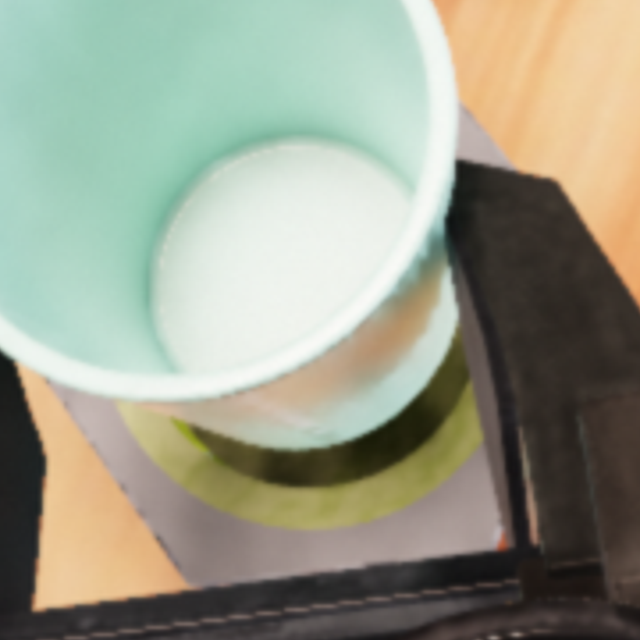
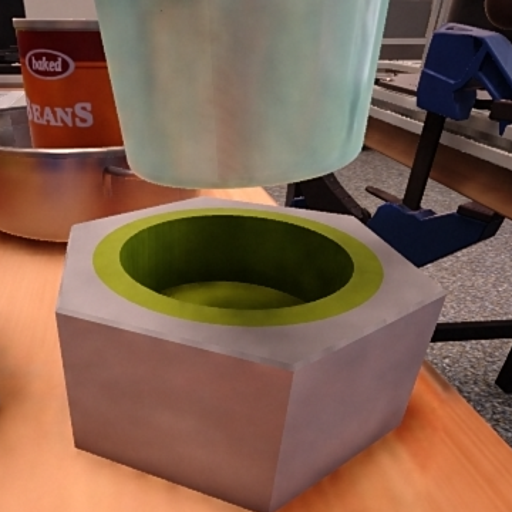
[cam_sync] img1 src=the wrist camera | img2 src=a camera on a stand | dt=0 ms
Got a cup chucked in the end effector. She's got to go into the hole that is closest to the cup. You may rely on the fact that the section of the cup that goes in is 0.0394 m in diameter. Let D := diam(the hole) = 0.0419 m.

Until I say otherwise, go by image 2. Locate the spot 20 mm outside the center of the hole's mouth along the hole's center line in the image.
[243, 136]
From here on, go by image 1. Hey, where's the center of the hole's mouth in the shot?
[306, 309]
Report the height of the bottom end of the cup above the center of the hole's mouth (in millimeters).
16 mm
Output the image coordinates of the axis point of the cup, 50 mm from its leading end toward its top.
[208, 167]
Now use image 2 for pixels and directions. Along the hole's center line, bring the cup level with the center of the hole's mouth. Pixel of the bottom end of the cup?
[233, 251]
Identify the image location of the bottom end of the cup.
[241, 161]
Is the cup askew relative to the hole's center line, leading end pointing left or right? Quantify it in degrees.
right, 5.7 degrees
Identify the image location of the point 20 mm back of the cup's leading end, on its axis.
[238, 17]
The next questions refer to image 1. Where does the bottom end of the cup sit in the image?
[297, 285]
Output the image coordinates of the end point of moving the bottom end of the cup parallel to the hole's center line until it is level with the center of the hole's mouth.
[309, 304]
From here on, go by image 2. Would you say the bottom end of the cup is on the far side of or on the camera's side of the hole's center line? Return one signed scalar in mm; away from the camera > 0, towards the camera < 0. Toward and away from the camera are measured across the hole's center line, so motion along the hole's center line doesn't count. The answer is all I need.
1
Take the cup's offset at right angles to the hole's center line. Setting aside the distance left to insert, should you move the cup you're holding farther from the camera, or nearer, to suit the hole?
Nearer
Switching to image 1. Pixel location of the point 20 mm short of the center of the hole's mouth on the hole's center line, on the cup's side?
[290, 285]
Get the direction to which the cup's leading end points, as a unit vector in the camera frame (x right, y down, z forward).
[0.23, 0.34, 0.91]
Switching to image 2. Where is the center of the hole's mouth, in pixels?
[234, 252]
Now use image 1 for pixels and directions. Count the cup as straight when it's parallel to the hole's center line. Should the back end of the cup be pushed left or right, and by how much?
Right, 4.0°
